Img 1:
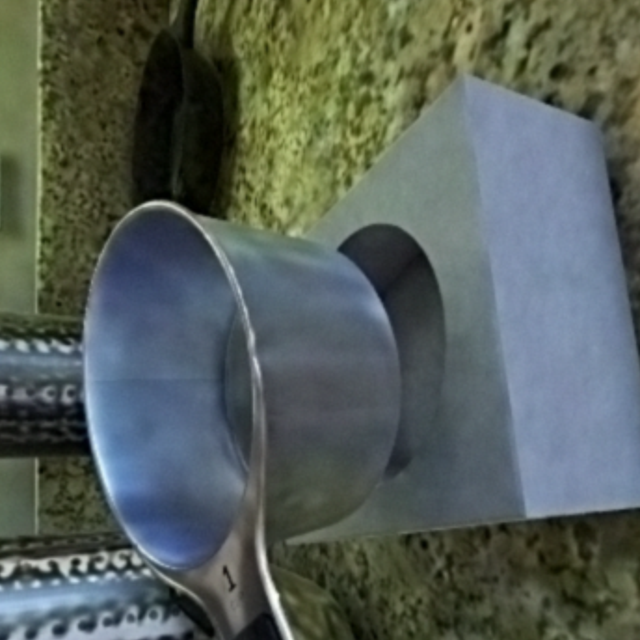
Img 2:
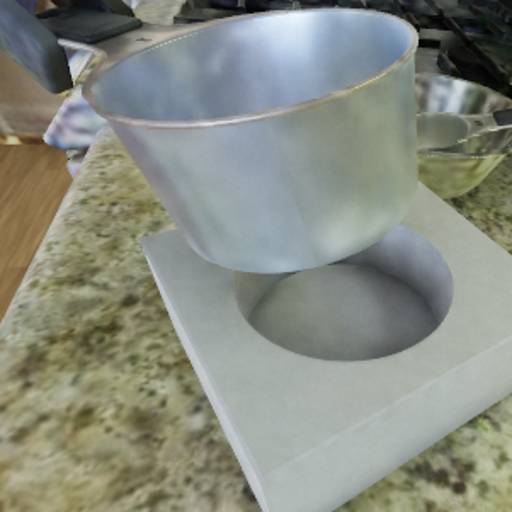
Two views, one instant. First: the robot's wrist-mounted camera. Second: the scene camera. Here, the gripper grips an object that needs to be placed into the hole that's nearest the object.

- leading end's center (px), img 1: x=300, y=389
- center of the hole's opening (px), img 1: x=360, y=359
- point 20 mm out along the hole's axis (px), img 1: x=306, y=355
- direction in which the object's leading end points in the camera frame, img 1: [0.74, -0.11, 0.66]
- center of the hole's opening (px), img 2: x=347, y=274
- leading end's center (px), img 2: x=304, y=199
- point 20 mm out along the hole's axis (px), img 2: x=348, y=232
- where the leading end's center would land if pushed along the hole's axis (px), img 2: x=307, y=261
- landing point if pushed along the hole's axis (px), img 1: x=382, y=392

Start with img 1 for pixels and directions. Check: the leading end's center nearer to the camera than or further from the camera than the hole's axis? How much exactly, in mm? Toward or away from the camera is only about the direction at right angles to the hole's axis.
nearer, 13.7 mm

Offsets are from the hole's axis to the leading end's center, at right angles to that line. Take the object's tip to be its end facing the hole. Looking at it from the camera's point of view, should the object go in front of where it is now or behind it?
behind

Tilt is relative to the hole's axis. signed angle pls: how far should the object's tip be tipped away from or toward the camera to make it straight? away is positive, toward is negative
-12°
